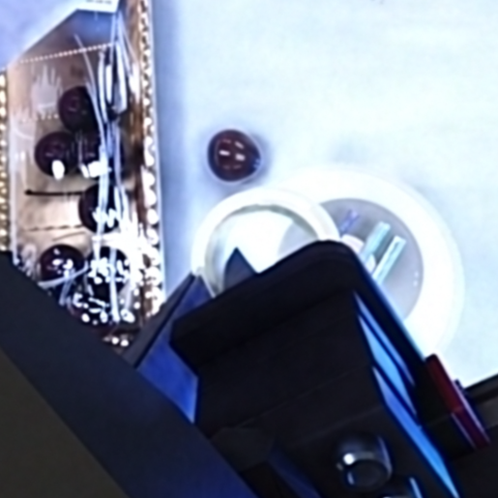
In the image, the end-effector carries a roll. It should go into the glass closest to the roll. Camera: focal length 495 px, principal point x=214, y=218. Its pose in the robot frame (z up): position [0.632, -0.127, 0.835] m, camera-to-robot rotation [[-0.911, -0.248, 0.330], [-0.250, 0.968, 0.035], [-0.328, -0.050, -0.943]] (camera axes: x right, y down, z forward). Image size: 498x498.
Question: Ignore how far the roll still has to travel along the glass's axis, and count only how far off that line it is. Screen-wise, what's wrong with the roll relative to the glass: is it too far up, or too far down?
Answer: It's too far up on the screen.
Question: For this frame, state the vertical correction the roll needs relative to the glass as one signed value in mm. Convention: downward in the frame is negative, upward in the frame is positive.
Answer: -9.2 mm
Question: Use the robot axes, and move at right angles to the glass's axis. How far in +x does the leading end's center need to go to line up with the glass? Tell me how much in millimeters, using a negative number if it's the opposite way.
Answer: -16.8
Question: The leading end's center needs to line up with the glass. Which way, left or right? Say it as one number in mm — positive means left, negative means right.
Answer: -14.9
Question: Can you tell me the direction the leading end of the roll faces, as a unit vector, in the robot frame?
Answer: [0.13, -0.14, -0.98]
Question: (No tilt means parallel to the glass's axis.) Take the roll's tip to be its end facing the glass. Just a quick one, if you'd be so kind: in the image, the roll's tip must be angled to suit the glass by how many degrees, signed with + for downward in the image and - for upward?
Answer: +9.6°
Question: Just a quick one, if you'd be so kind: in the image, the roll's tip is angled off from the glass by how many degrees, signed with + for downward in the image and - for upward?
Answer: -9.6°
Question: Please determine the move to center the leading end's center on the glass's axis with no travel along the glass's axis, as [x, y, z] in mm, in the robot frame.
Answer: [-16.8, 4.9, 0.0]
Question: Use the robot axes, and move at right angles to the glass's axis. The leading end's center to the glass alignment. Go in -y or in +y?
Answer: +y
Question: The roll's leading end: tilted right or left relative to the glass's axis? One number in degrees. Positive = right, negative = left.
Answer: -4.9
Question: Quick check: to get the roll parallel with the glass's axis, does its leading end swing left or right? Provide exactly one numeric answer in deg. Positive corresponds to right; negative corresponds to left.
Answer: 4.9
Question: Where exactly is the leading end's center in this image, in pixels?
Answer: x=271, y=253
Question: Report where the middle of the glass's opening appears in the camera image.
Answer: x=327, y=281
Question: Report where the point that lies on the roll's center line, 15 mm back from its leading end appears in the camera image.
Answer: x=264, y=263
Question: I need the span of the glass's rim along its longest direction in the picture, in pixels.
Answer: 233 px
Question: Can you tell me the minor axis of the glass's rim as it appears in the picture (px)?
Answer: 222 px
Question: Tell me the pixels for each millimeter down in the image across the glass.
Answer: 3.1
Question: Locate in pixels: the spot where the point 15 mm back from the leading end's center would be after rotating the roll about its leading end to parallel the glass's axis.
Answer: x=260, y=254
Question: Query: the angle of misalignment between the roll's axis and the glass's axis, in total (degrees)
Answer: 10.8 degrees
